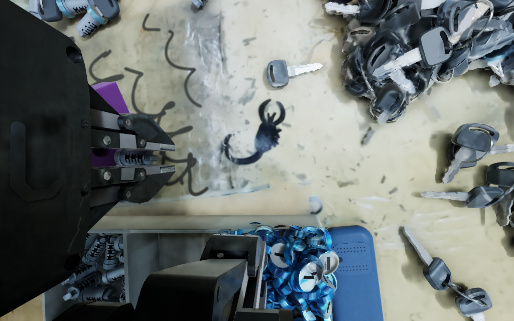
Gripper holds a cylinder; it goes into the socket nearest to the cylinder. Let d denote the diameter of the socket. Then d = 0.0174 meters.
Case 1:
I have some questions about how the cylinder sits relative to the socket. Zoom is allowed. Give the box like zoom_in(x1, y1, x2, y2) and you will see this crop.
zoom_in(70, 100, 190, 220)
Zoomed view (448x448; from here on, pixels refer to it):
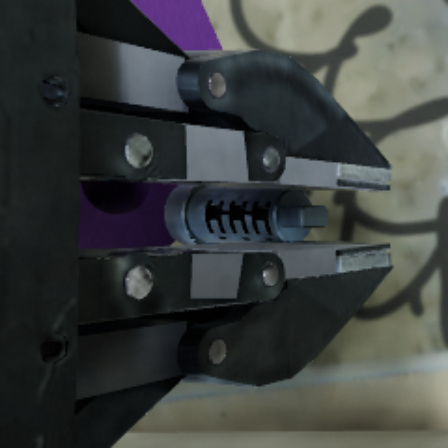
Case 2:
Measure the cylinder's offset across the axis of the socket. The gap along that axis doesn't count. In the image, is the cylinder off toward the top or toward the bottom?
Bottom
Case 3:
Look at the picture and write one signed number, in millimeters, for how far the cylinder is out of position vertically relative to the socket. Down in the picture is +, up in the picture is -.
+8 mm
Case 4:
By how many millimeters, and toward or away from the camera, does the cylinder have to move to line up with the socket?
4 mm toward the camera.
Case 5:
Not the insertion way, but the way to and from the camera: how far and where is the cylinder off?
4 mm too far from the camera
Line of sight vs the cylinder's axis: 46.1°
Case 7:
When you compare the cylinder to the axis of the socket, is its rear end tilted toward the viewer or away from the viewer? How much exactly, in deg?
Toward, 2.3°
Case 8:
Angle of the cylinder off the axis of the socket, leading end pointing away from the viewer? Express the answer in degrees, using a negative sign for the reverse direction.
2.3
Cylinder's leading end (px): (191, 213)
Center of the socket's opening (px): (117, 175)
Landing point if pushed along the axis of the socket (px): (134, 212)
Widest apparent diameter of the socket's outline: 79 px
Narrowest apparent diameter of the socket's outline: 71 px
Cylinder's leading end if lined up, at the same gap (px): (176, 176)
